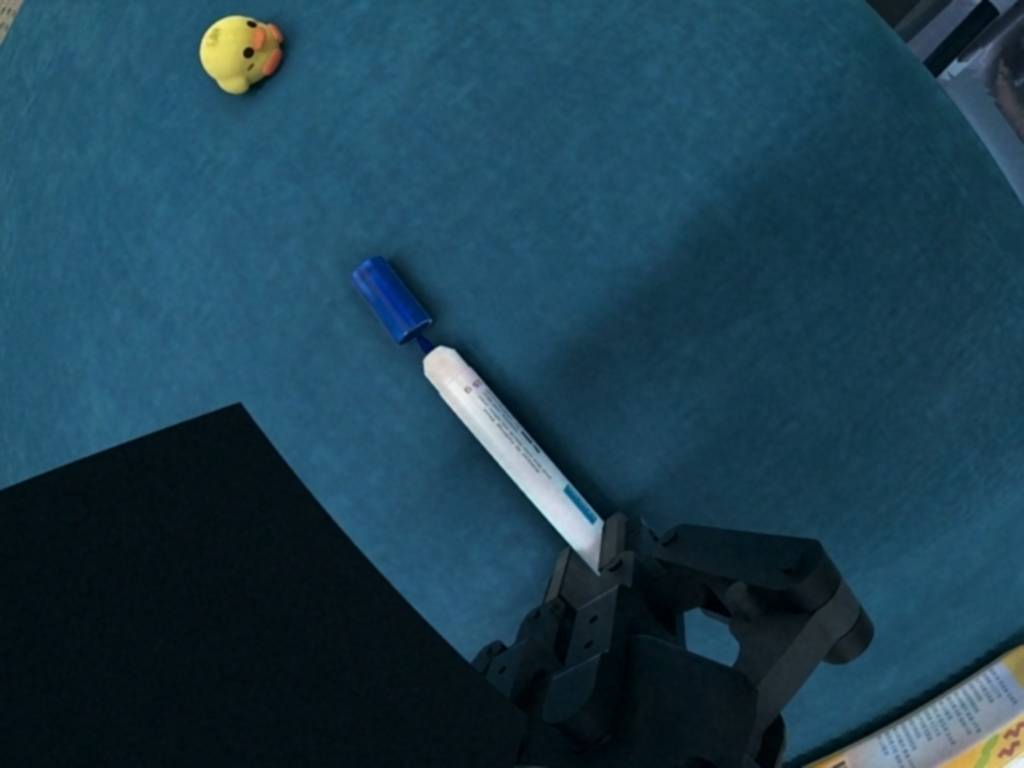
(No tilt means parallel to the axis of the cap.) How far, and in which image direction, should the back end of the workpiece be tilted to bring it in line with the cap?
3° to the left
